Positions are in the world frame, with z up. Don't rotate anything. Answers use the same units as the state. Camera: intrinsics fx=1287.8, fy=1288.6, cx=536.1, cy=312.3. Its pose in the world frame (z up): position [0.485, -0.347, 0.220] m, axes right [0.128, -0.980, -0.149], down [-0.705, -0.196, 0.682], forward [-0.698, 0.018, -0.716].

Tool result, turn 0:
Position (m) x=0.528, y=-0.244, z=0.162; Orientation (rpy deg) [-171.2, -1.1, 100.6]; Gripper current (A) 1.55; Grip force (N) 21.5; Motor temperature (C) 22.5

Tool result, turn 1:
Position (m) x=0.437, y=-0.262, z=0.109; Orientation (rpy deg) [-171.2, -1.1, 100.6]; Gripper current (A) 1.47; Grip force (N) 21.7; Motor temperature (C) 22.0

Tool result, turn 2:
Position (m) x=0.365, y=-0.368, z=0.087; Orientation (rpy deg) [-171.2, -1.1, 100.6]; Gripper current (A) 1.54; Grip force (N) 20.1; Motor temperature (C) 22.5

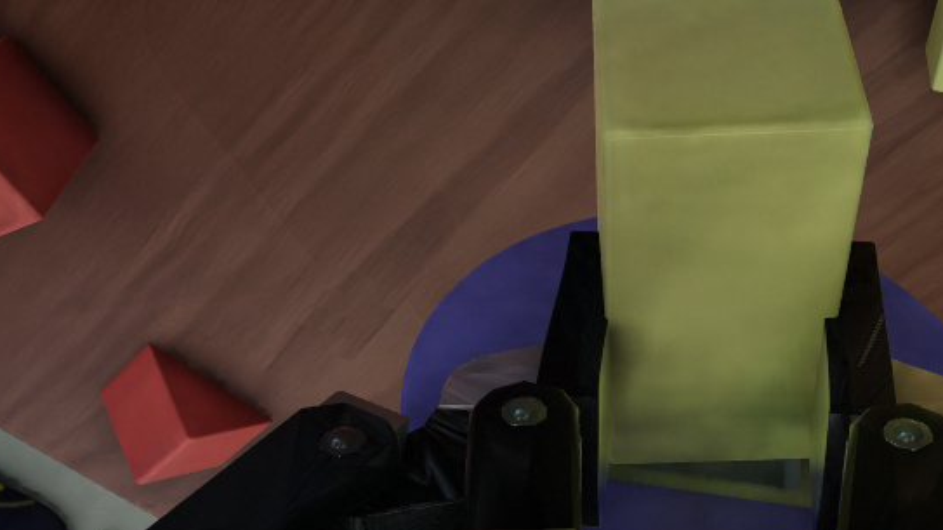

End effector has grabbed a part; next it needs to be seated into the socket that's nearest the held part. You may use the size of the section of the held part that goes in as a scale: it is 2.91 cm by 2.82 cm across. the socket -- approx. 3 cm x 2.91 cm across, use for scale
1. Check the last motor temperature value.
22.5 C
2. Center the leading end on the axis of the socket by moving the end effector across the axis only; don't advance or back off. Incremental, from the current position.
x=0.000, y=0.000, z=0.000
